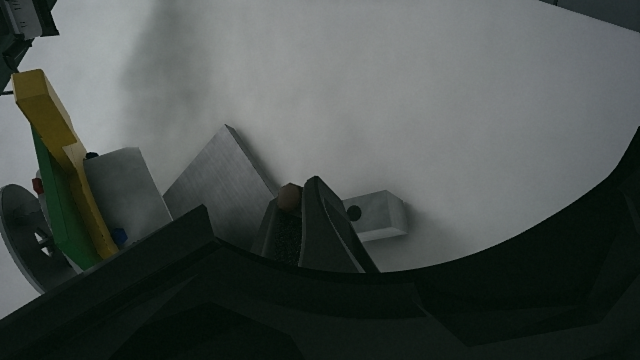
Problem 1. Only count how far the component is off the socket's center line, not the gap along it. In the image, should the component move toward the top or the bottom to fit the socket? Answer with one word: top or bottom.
top
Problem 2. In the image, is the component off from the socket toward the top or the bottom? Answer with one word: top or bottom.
bottom
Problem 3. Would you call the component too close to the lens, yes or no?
Yes
